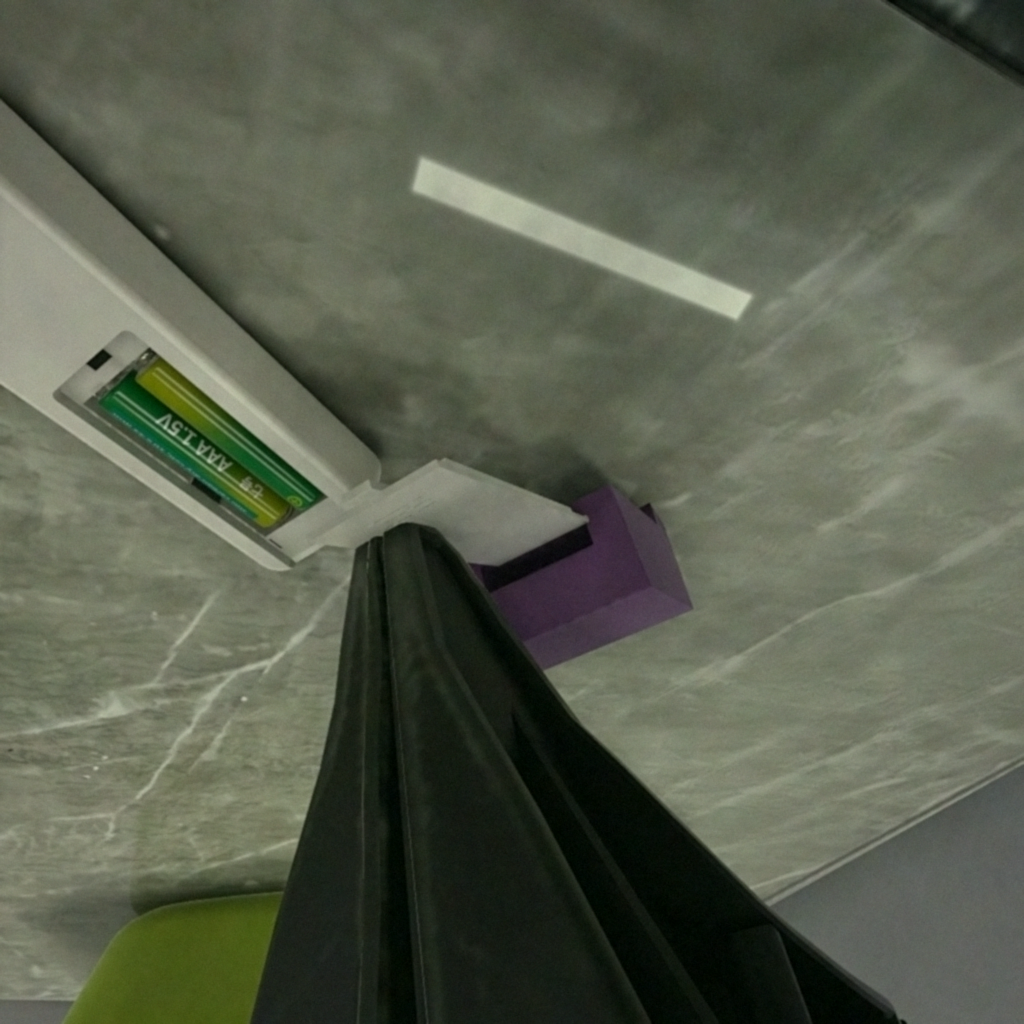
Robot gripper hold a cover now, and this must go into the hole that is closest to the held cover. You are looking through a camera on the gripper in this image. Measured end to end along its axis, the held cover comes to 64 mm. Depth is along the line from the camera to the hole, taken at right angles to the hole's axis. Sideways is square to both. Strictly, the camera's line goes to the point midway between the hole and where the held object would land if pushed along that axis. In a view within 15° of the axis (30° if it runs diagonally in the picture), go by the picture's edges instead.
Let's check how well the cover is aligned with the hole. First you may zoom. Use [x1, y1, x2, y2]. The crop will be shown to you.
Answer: [320, 320, 840, 840]
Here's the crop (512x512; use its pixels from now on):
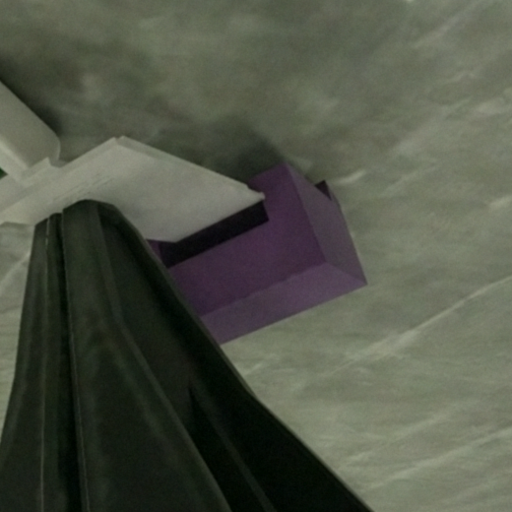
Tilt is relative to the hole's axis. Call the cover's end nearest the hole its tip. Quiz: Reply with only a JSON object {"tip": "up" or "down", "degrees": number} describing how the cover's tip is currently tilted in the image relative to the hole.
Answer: {"tip": "up", "degrees": 5}
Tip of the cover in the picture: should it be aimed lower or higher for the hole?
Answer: lower
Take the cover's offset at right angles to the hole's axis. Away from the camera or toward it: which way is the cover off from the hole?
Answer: toward
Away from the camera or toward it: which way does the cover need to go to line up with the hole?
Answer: away
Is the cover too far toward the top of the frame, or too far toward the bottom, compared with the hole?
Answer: Too far toward the top
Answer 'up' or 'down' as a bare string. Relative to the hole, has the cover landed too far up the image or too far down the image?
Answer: up
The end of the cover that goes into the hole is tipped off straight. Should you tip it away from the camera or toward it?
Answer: toward
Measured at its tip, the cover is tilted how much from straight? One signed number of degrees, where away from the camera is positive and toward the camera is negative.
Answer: +6°
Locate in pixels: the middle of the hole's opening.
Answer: [211, 232]
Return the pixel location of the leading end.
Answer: [219, 218]
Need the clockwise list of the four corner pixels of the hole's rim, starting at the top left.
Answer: [157, 244], [259, 193], [269, 220], [164, 270]
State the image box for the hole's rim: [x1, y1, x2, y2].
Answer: [157, 193, 269, 270]
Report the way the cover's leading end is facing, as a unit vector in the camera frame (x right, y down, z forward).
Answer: [0.43, 0.13, 0.89]
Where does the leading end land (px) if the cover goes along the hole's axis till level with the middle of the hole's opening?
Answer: [222, 219]
